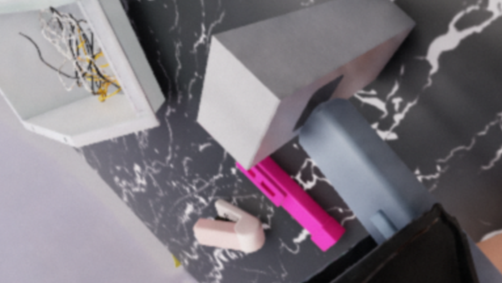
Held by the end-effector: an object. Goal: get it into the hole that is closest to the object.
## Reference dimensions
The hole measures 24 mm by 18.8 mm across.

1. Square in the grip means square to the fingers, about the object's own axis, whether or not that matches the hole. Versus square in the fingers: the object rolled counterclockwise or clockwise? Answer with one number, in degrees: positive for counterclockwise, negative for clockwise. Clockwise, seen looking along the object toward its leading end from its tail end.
-2

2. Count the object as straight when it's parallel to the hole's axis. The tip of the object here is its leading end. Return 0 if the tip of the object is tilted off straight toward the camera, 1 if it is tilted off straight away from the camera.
1

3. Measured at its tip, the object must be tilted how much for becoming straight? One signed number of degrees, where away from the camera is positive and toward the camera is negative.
-7°

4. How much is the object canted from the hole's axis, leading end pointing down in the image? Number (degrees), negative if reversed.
-6

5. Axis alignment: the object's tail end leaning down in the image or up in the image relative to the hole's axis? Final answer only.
Down

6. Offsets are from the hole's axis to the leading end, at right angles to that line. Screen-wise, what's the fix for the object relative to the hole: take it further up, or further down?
Take it further up on the screen.

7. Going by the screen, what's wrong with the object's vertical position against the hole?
It's low

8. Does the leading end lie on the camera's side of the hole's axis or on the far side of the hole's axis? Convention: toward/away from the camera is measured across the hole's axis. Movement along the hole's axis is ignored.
Far side

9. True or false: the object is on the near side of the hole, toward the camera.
False

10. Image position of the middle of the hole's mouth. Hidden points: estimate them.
(317, 104)

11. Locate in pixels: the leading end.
(318, 115)

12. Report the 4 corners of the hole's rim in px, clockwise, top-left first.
(314, 91), (346, 72), (320, 113), (289, 134)

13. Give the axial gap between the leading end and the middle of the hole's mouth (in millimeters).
1.1 mm

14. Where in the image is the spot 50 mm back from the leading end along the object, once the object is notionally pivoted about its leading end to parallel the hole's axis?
(412, 205)

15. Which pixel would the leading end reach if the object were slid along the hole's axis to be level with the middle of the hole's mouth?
(316, 113)
